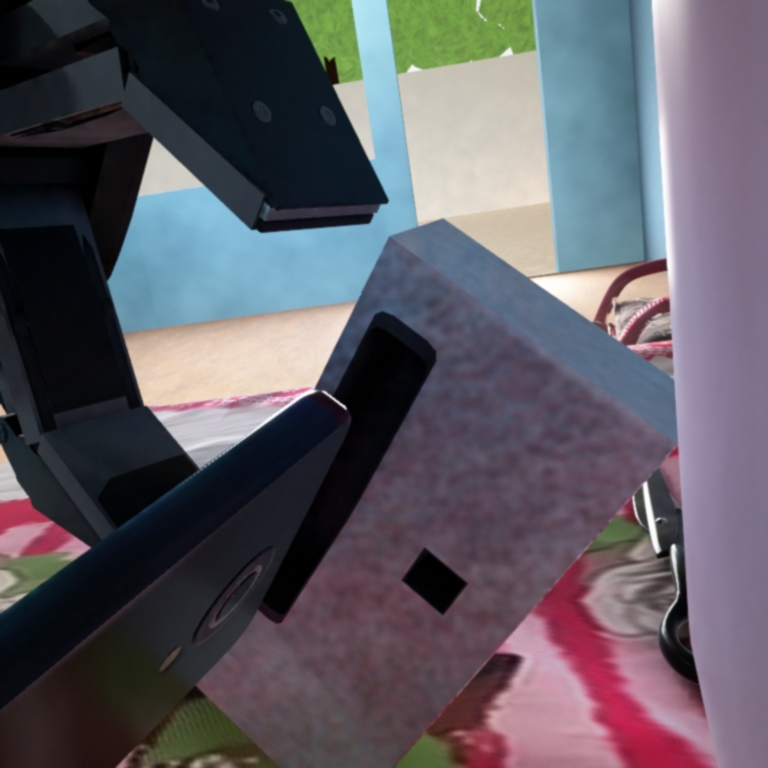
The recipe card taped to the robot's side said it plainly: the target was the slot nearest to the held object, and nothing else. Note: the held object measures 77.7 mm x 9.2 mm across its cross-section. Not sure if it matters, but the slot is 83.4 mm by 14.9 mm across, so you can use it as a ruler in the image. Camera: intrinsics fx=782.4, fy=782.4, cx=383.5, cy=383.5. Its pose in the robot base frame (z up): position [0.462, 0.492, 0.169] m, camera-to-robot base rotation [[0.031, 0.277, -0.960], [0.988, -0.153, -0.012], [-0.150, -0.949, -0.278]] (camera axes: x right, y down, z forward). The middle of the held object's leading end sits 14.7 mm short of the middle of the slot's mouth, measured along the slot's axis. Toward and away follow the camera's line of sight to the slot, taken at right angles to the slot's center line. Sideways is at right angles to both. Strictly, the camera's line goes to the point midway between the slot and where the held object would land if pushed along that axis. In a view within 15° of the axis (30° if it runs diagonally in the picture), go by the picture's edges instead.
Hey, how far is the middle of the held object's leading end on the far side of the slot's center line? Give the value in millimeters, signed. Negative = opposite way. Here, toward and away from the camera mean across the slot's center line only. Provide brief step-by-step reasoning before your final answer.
Leading end at [284, 518], slot at [324, 489]
Gap along the axis ≈ 14.7 mm
Pushed straight in, it lands at [324, 488]
Its miss has a component of 0.9 px towards the camera
Scale that way ≈ 3.32 px/mm
Offset = 0.9 / 3.32 = 0.3 mm
Answer: -0.3

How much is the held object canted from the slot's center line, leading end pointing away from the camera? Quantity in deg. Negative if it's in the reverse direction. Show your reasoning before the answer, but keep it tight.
If it were straight, the held object would be seen about 48° from end-on
It's seen about 51° from end-on
Its rear end leans 51 - 48 = 3° away from the camera, so its leading end points towards the camera
Answer: -3

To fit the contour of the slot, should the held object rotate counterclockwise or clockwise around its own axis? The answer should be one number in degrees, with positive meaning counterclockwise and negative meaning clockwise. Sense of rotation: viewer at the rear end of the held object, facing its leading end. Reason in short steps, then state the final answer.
Across its leading end, its midline runs from [268, 506] to [299, 530]
Matched to the slot, that would run from [268, 506] to [299, 530]
So it's rolled about 0°
Answer: 0

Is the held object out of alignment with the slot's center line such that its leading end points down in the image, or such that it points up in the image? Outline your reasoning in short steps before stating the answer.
Leading end at [284, 518]
50 mm back along its center line: [93, 691]
If it were straight, that would be at [87, 667]
The difference has a component of 22.5 px down in the image
At about 6.54 px/mm, that's 22.5 / 6.54 = 3.4 mm
Its rear end leans asin(3.4 / 50) = 4° that way, so its leading end points up in the image
Answer: up

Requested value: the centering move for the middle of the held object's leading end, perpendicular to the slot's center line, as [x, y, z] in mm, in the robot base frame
[-0.1, -0.1, -0.3]

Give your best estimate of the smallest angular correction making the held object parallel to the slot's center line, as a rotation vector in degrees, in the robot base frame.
[-3, -4, 1]
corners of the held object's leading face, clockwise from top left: [322, 388], [358, 414], [254, 620], [227, 597]
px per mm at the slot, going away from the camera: 3.3
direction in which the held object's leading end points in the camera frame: [0.49, -0.40, 0.77]
